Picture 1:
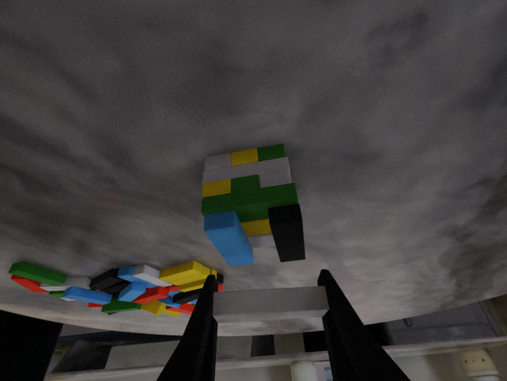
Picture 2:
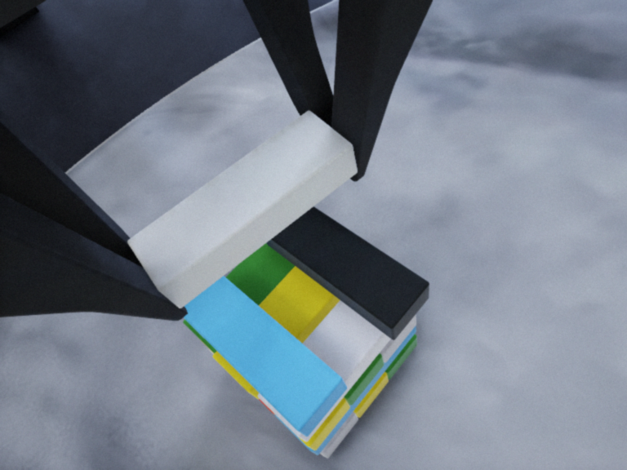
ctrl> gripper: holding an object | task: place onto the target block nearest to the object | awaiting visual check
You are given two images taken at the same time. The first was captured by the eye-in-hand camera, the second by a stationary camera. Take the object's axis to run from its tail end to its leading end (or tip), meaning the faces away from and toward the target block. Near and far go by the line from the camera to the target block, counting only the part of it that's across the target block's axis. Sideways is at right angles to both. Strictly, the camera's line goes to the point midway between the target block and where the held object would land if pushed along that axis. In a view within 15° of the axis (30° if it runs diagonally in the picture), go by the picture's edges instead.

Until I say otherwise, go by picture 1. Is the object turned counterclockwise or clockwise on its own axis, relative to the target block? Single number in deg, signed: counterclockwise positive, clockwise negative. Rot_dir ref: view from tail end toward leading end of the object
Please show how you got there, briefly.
Across its leading end, its midline runs from [215, 296] to [321, 290]
Matched to the target block, that would run from [217, 298] to [322, 288]
So it's rolled about 9° clockwise
Answer: -9
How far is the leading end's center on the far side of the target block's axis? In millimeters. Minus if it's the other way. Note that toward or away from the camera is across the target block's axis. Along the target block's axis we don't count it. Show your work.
Picture 1: leading end at [268, 293], target block at [258, 228]
Picture 2: leading end at [254, 217], target block at [293, 301]
Let g be the gap along the axis, d the offset away from picture 1's camera, and s the offset to the right in picture 1
s ≈ 3.1 mm
In picture 1 it looks 31.3 mm out along the axis: 0.88 g + 0.48 d - 0.01 s = 31.3
In picture 2 it looks 21.6 mm out along the axis: 0.45 g - 0.88 d + 0.16 s = 21.6
Solving: g = 38.1 mm, d = -4.5 mm
Answer: -4.5
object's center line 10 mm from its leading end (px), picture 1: [270, 316]
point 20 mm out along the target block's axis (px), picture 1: [260, 261]
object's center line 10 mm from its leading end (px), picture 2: [240, 192]
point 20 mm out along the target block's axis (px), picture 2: [276, 271]
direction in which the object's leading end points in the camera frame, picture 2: [0.20, 0.51, 0.84]
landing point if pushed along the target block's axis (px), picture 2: [292, 284]
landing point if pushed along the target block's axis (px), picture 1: [263, 223]
